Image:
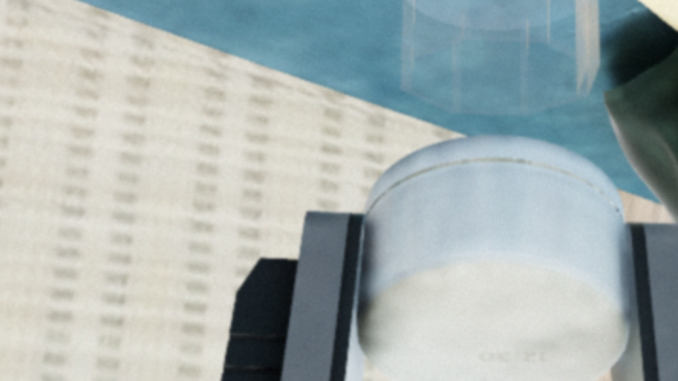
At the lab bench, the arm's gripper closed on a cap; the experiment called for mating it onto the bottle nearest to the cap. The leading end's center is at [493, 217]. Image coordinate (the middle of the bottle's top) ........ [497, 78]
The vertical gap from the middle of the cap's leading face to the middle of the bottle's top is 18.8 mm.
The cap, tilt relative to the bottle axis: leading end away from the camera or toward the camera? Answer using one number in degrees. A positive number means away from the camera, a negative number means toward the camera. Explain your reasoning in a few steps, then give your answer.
If it were straight, the cap would be seen about 72° from end-on
It's seen about 53° from end-on
Its tail end leans 72 - 53 = 19° toward the camera, so its leading end points away from the camera
Answer: 19
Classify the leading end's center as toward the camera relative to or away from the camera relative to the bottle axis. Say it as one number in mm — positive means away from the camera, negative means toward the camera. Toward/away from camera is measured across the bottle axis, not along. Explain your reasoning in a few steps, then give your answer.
Leading end at [493, 217], bottle at [497, 78]
Gap along the axis ≈ 18.8 mm
Pushed straight on, it lands at [494, 75]
Its miss has a component of 2.2 px toward the camera
Scale that way ≈ 3.21 px/mm
Offset = 2.2 / 3.21 = 0.7 mm
Answer: -0.7
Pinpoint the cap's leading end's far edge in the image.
[493, 289]
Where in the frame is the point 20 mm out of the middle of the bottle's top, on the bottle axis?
[496, 228]
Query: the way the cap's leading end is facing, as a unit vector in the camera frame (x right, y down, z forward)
[0.02, -0.79, 0.62]
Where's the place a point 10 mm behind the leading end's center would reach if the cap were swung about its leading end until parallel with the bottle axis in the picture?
[493, 297]
